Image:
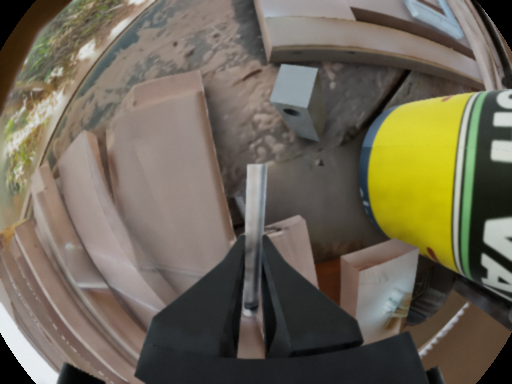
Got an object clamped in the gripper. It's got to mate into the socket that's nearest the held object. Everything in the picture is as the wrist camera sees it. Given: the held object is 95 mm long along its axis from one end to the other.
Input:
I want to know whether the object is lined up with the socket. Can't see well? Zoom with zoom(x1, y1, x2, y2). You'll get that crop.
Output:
zoom(150, 50, 380, 280)
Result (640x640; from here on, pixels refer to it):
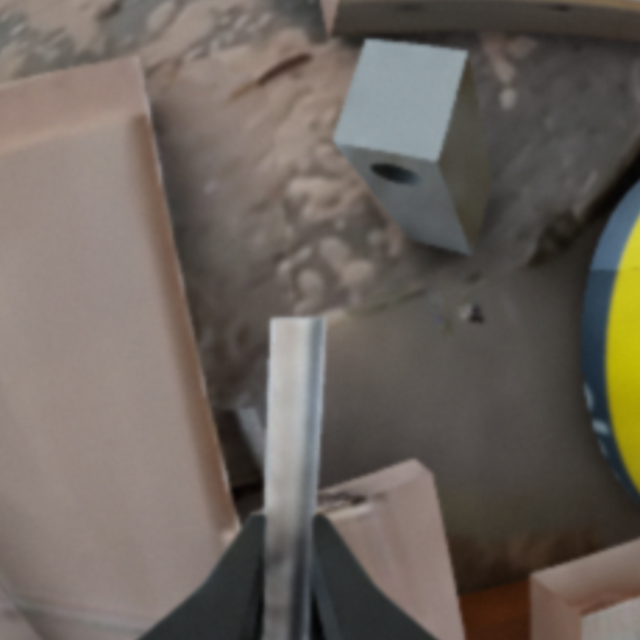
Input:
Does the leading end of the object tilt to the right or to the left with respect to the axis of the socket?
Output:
Left
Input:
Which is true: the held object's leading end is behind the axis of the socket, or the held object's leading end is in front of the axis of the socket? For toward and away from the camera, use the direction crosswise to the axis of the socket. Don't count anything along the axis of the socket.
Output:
In front
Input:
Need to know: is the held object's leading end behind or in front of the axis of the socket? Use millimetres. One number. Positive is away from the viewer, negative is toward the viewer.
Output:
-12.4
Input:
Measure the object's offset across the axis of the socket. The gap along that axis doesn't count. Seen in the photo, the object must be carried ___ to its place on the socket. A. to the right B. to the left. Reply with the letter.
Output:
A
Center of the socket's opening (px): (396, 174)
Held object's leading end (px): (298, 315)
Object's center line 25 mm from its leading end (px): (293, 444)
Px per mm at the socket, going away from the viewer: 1.4
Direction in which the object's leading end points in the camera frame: [0.04, -0.99, -0.11]
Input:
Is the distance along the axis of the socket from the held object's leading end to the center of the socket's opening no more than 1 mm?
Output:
No
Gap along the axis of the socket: 36.3 mm
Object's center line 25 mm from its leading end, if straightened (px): (261, 439)
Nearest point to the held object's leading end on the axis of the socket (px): (348, 332)
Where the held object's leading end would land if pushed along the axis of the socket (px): (353, 141)
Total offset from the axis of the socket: 16.3 mm
